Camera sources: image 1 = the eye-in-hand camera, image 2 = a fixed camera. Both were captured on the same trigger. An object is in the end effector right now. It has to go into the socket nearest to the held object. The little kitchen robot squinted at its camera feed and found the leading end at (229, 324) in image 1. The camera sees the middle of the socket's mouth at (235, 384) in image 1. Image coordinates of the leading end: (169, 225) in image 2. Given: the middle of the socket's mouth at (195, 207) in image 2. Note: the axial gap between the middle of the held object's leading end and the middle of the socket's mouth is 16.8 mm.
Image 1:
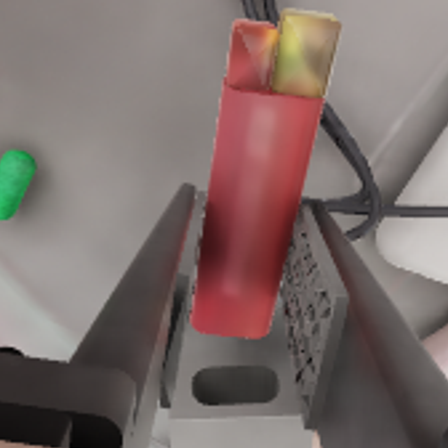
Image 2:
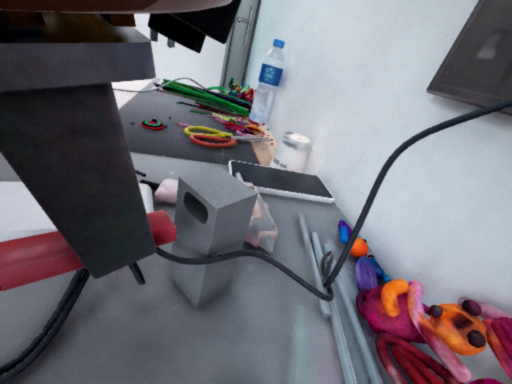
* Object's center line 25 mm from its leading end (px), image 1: (244, 247)
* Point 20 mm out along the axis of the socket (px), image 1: (234, 329)
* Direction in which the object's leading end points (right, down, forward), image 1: [-0.13, 0.85, 0.51]
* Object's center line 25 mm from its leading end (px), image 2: (119, 237)
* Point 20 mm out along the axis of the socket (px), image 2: (164, 218)
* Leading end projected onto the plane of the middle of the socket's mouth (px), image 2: (195, 215)
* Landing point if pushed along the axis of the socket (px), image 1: (230, 369)

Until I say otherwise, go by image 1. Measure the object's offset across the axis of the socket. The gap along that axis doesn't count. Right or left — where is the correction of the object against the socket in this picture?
Right

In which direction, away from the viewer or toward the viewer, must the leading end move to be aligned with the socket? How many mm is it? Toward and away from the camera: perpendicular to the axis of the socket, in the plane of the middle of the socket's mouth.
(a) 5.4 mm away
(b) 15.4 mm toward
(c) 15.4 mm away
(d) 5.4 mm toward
d

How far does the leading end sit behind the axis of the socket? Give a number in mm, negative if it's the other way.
5.4

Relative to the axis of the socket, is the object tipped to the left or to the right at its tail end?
Right

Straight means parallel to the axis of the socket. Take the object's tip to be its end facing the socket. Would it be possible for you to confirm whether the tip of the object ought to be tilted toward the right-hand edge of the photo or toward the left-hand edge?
It ought to be tilted toward the right-hand edge.
